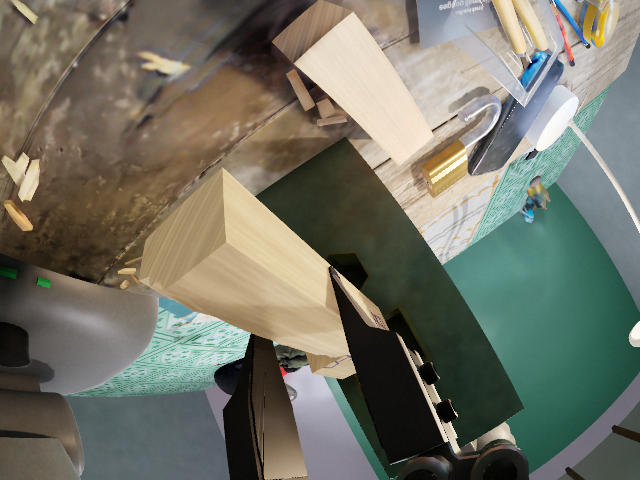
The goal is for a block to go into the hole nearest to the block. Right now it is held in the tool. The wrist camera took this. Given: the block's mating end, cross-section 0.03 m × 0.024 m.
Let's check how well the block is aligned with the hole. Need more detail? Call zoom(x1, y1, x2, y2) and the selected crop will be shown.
zoom(170, 120, 530, 480)
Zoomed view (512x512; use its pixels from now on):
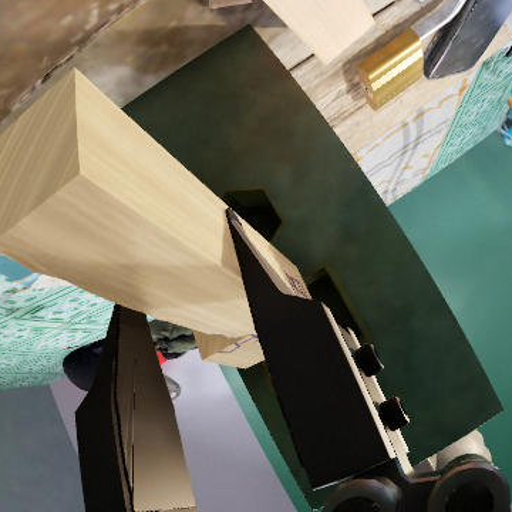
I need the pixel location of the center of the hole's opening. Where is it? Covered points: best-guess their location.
(300, 328)
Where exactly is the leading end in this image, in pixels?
(271, 318)
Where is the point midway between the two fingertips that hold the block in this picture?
(177, 248)
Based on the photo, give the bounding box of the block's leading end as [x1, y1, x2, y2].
[223, 267, 326, 368]
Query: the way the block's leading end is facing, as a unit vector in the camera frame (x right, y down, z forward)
[0.50, 0.49, 0.72]
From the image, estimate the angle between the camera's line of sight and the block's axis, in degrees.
25
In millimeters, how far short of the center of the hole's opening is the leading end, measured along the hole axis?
Unclear from nearly end-on: roughly 3 to 18 mm. A look from the side would settle it.
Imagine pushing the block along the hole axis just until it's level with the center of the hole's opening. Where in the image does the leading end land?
(275, 317)
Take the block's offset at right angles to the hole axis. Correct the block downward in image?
Yes
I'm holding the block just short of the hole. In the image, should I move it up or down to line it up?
down
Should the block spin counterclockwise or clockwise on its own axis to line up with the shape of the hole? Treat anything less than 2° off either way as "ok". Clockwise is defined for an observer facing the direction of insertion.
ok
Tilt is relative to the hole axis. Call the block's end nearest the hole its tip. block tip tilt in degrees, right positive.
10
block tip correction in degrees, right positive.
-10
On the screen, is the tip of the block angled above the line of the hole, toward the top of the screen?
No
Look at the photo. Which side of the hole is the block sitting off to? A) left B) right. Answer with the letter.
A
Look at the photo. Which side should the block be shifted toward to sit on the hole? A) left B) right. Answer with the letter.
B
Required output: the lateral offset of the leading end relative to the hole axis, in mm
9.4
